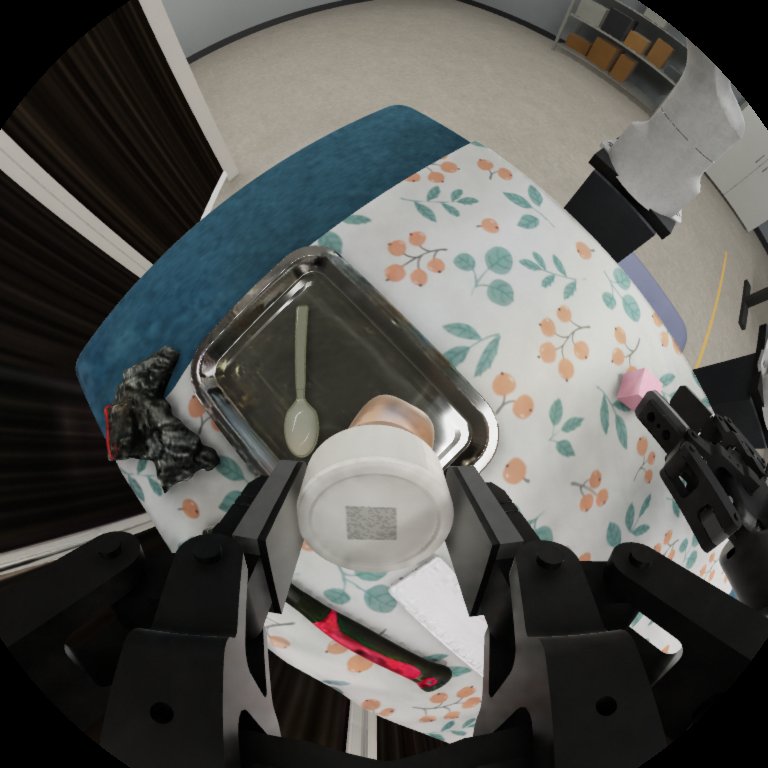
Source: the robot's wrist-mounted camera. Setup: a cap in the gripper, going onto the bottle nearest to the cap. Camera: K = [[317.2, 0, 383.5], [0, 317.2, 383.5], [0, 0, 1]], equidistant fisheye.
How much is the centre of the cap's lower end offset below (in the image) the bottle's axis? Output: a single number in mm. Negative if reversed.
1.6
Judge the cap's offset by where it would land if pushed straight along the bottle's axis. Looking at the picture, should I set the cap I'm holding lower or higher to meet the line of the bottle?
higher
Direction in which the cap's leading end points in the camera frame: [-0.03, -0.32, 0.95]
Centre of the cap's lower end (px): [374, 485]
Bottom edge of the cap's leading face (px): [374, 533]
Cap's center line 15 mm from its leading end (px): [374, 519]
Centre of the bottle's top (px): [379, 473]
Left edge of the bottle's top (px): [326, 472]
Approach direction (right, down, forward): [-0.03, 0.14, 0.99]
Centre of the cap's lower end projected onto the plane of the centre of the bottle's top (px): [374, 477]
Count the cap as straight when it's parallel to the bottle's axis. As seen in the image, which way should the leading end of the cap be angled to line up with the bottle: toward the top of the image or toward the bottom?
bottom
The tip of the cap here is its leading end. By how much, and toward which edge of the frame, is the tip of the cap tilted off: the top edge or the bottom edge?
26.7° toward the top edge
